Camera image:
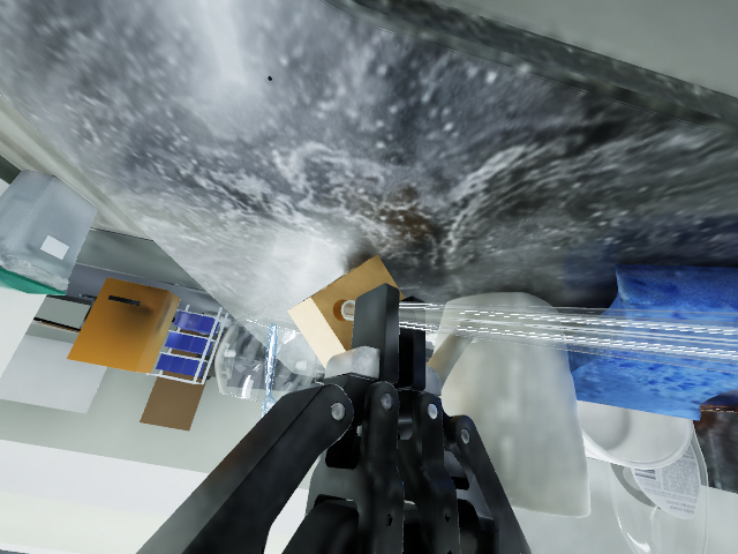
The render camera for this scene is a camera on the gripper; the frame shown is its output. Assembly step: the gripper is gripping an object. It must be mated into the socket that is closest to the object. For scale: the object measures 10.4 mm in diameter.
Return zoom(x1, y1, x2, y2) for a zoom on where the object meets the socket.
zoom(280, 270, 400, 390)
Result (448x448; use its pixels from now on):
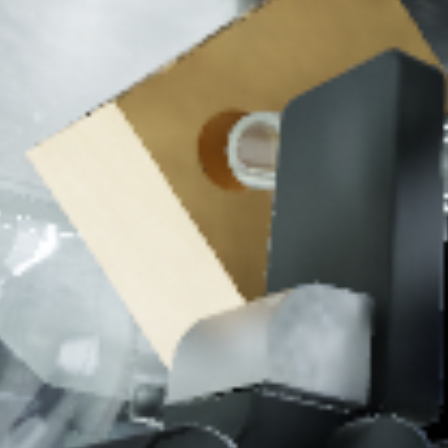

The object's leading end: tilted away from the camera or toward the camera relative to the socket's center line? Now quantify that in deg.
Hard to tell from this view: somewhere between 10.0 degrees toward and 21.0 degrees away. A closer look or another angle would help.

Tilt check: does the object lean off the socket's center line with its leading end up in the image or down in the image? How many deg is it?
Unclear from this view: somewhere between 27.0 degrees up and 4.0 degrees down. I'd look again from closer, or from another side.

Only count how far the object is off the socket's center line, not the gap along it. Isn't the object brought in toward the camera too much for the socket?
No

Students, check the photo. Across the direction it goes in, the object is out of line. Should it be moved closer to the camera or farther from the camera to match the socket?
Closer

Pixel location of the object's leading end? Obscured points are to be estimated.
x=259, y=149

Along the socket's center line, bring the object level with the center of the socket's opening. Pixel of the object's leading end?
x=253, y=152

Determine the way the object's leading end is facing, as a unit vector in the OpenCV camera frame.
[-0.56, 0.04, 0.82]

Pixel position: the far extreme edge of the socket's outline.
x=270, y=137

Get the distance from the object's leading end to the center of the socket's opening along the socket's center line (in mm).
2.0 mm

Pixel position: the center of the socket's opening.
x=235, y=150

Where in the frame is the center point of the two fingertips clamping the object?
x=408, y=112

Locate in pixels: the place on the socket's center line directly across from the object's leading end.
x=241, y=148
